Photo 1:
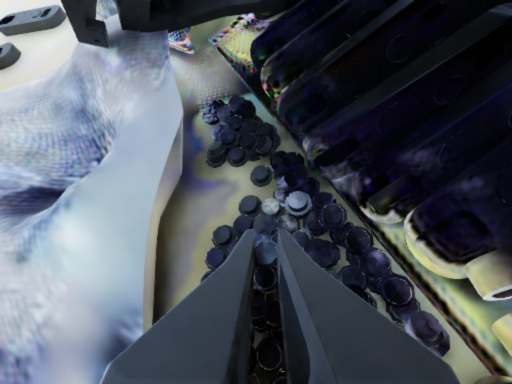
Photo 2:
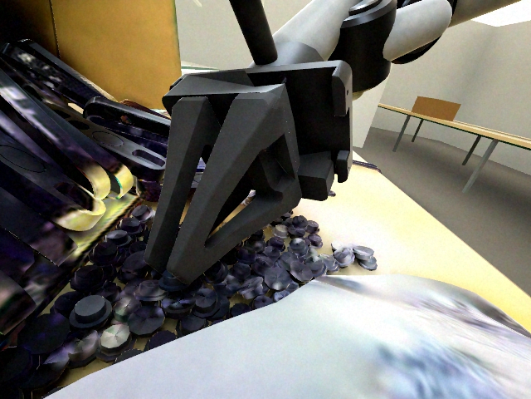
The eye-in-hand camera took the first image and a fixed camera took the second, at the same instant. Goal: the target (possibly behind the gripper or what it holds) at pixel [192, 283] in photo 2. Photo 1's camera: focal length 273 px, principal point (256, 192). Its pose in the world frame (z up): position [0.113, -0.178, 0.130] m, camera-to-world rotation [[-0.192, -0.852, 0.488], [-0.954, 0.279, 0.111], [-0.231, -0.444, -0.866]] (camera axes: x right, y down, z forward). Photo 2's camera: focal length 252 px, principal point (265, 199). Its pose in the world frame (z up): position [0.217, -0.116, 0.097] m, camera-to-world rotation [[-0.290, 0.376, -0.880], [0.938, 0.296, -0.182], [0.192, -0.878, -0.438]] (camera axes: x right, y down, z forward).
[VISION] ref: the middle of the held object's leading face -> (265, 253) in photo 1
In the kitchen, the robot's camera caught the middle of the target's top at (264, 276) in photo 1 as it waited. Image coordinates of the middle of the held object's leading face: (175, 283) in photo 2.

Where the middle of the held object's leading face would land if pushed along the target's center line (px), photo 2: (174, 293)
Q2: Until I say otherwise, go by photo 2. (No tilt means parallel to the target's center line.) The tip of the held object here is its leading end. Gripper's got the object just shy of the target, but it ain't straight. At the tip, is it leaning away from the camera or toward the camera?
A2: Toward
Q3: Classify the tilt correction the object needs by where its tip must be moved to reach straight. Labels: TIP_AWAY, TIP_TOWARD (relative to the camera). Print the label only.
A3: TIP_AWAY
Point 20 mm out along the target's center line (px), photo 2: (195, 248)
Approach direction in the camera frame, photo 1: [0.23, 0.44, 0.87]
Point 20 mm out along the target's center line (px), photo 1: (253, 267)
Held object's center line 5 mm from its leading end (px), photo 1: (265, 252)
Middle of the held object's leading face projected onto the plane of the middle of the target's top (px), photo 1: (268, 256)
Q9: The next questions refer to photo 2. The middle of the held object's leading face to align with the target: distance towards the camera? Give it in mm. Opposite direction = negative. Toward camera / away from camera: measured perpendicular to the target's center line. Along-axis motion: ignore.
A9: -5.3
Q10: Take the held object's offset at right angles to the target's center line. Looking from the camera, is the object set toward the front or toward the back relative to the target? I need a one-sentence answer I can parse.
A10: It is set toward the front.
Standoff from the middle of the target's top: 5.9 mm
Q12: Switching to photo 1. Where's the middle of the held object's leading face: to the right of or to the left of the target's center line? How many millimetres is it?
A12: Right, 1.9 mm
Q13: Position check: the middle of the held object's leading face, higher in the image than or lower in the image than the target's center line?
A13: Higher
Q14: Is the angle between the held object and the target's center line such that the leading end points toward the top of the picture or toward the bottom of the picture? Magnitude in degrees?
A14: Up, 10.6°
